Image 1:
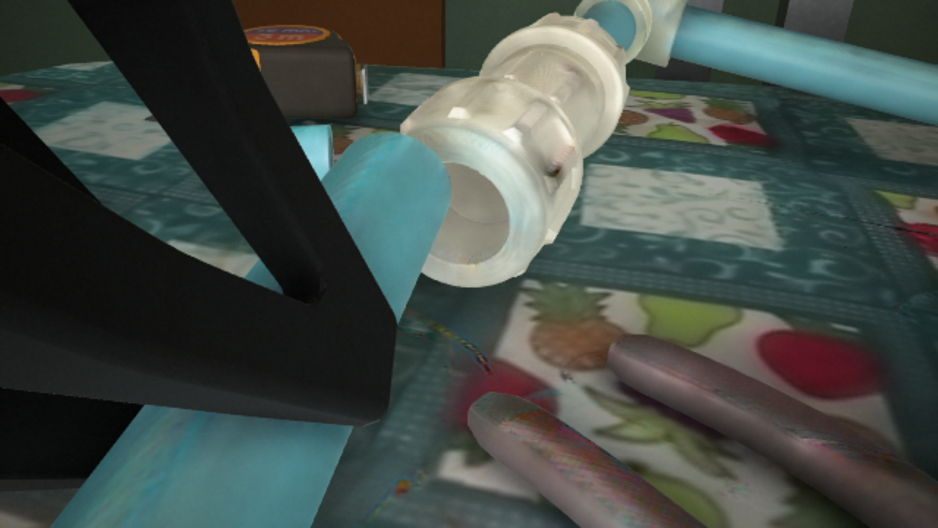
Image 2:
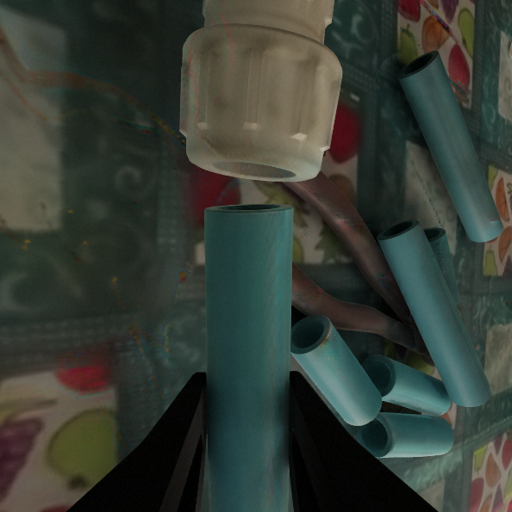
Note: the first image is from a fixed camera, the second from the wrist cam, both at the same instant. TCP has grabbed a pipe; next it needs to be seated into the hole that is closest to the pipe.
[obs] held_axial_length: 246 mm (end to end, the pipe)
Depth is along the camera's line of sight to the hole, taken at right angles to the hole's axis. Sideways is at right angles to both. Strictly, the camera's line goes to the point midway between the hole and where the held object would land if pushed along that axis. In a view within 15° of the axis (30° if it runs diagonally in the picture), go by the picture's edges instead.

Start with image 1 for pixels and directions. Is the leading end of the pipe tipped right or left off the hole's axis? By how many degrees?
left, 8°

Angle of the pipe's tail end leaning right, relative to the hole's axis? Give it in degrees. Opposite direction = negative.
8

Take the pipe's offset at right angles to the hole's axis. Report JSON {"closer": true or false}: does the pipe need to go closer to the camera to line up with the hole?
{"closer": false}

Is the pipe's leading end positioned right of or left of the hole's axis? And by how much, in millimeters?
left, 11.8 mm

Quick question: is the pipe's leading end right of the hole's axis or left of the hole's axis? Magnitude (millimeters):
left, 11.8 mm
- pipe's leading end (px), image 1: [394, 184]
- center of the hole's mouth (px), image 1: [453, 215]
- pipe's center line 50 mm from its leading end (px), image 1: [283, 372]
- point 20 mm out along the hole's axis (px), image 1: [411, 266]
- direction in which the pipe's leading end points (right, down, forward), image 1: [0.19, -0.55, 0.81]
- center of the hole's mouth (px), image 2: [253, 170]
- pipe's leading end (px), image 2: [249, 204]
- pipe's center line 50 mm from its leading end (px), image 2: [247, 399]
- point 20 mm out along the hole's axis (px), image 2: [245, 245]
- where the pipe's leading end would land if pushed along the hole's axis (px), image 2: [253, 162]
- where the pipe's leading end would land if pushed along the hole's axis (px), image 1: [417, 163]
